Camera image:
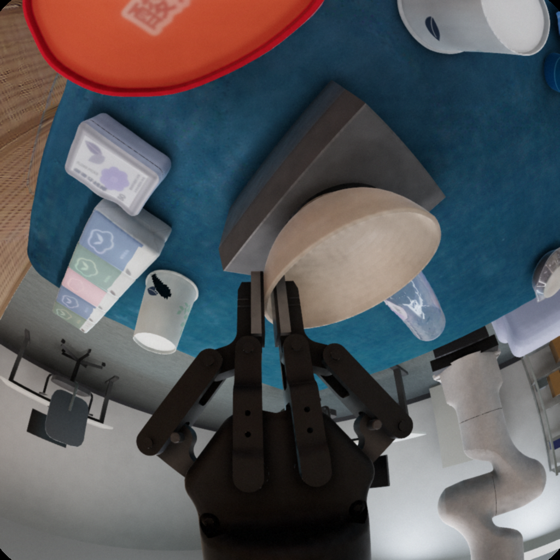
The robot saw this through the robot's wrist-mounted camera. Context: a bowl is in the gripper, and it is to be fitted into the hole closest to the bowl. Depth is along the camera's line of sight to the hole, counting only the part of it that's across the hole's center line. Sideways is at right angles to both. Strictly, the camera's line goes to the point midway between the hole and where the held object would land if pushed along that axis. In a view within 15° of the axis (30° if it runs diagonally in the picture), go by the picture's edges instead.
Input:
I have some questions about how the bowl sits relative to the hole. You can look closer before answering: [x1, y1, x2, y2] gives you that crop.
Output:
[180, 110, 410, 340]
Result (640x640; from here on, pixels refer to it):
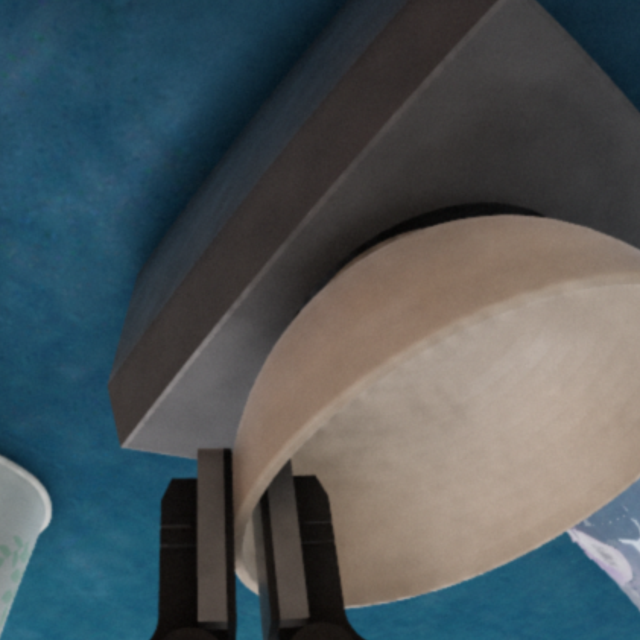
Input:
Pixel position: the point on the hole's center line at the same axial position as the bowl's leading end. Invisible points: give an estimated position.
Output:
(439, 328)
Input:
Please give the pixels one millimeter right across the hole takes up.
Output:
3.7
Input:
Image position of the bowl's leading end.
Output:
(410, 309)
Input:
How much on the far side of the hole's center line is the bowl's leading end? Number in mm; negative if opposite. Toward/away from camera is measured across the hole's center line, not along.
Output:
-13.7
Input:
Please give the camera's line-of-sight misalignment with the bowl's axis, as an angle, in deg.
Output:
53°
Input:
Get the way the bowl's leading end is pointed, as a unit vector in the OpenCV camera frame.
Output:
[-0.30, -0.81, 0.50]
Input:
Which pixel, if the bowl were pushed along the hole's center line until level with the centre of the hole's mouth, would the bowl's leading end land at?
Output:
(408, 306)
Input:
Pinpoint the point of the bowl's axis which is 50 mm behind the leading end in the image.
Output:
(499, 468)
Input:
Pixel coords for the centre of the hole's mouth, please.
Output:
(438, 325)
